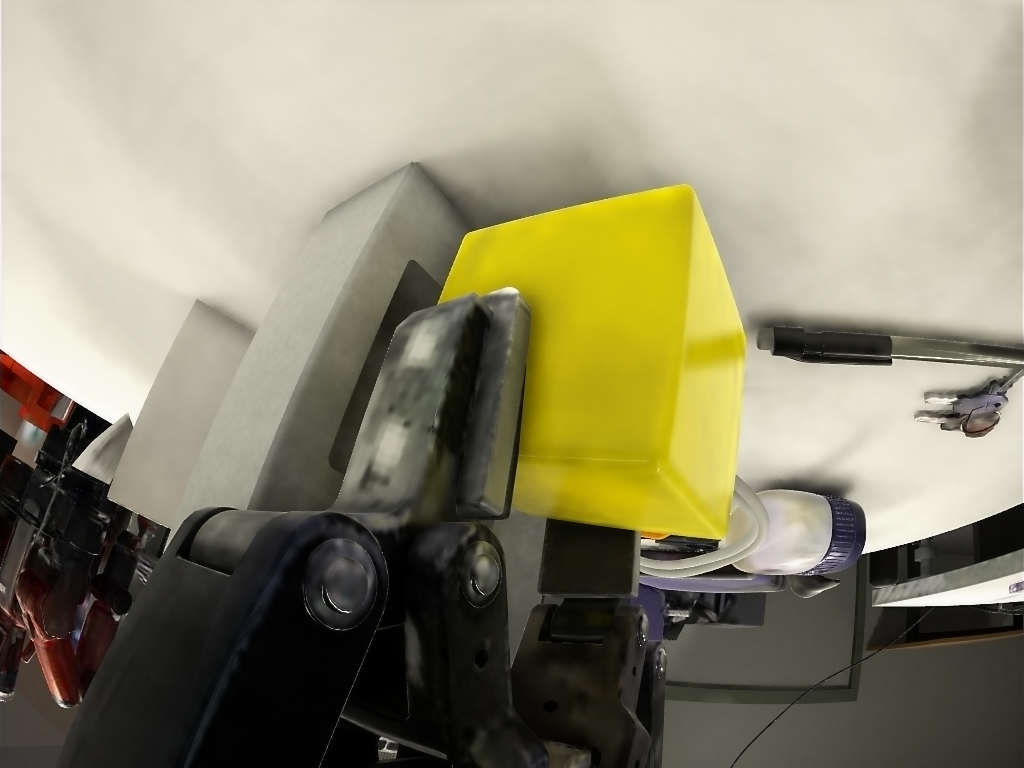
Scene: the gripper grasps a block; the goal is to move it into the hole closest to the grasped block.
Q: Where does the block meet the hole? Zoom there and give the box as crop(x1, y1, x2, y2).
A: crop(150, 0, 760, 610)
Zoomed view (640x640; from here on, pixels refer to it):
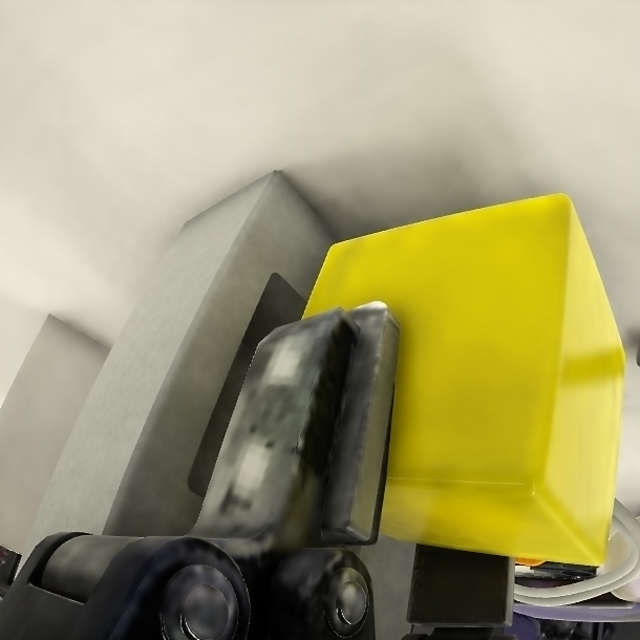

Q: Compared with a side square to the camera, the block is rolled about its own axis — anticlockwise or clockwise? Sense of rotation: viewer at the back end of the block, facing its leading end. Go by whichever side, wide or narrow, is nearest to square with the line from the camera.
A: Clockwise

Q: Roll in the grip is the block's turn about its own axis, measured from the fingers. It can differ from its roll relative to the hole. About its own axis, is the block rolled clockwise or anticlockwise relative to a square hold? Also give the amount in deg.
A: Anticlockwise, 5 degrees

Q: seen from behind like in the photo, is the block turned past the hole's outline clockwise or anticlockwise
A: anticlockwise

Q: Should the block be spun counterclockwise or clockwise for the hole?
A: Clockwise

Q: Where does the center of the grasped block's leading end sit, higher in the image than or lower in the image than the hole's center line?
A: Higher

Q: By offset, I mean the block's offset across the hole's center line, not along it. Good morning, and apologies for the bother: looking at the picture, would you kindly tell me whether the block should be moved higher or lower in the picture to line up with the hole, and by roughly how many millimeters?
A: Lower, by 4.4 mm

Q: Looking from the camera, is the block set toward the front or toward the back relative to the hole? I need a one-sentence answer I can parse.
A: It is set toward the back.

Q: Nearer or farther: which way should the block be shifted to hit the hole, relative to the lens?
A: Nearer

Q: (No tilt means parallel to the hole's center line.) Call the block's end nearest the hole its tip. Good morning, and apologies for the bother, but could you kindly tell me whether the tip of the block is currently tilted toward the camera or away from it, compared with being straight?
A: Away

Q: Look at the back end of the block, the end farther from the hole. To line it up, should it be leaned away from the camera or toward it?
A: Away

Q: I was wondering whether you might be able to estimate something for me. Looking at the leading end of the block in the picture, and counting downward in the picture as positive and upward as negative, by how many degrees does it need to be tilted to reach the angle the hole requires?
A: +5°

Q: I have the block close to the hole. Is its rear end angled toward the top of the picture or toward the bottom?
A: Bottom

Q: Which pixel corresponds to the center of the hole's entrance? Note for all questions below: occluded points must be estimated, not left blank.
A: (314, 429)

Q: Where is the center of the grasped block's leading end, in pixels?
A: (364, 402)

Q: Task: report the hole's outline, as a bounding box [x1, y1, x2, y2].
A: [184, 268, 397, 572]

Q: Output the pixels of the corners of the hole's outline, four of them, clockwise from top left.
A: (273, 268), (397, 391), (355, 572), (184, 487)

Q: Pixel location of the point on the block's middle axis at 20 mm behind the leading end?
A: (445, 400)

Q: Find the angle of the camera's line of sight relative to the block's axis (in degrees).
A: 52 degrees

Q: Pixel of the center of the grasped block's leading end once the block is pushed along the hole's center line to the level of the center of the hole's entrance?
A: (327, 407)

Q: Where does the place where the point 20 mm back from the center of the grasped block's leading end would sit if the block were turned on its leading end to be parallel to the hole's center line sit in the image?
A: (446, 391)
